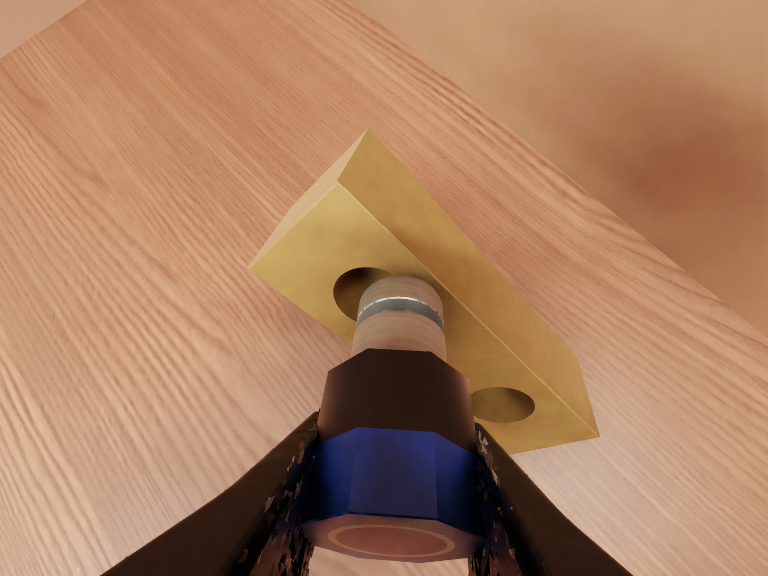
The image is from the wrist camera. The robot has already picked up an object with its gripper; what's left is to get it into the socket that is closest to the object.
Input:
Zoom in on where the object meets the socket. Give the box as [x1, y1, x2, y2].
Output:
[140, 106, 610, 576]
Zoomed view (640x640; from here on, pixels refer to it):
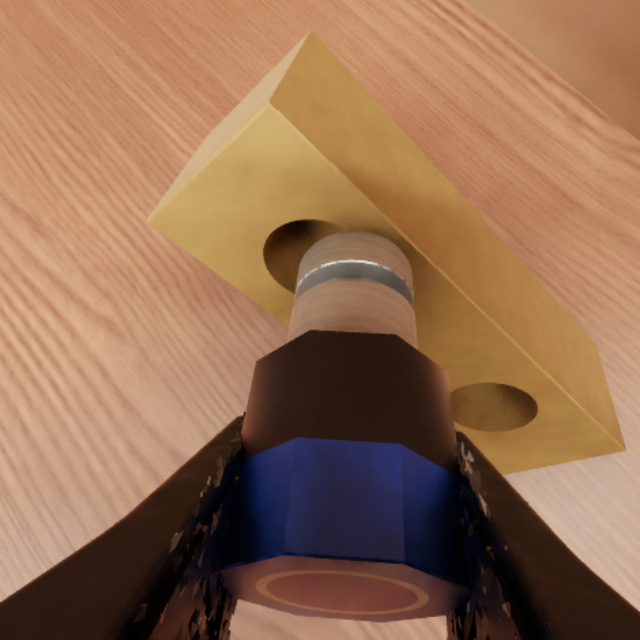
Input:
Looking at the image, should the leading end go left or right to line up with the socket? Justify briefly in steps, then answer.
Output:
Leading end at [355, 269], socket at [317, 263]
Gap along the axis ≈ 2.4 mm
Pushed straight in, it lands at [356, 262]
Its miss has a component of 37.6 px right
Scale that way ≈ 4.17 px/mm
Offset = 37.6 / 4.17 = 9.0 mm
Answer: left
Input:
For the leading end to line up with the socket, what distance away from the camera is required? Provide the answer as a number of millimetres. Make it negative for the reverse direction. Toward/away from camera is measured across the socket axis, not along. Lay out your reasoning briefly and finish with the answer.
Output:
Leading end at [355, 269], socket at [317, 263]
Gap along the axis ≈ 2.4 mm
Pushed straight in, it lands at [356, 262]
Its miss has a component of 9.5 px closer to the camera
Scale that way ≈ 2.97 px/mm
Offset = 9.5 / 2.97 = 3.2 mm
Answer: 3.2
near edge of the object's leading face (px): [366, 229]
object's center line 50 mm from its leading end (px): [345, 496]
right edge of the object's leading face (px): [408, 278]
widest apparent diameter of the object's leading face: 110 px
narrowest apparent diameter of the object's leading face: 77 px
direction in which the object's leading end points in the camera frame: [0.06, -0.68, 0.73]
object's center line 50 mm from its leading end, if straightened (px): [313, 489]
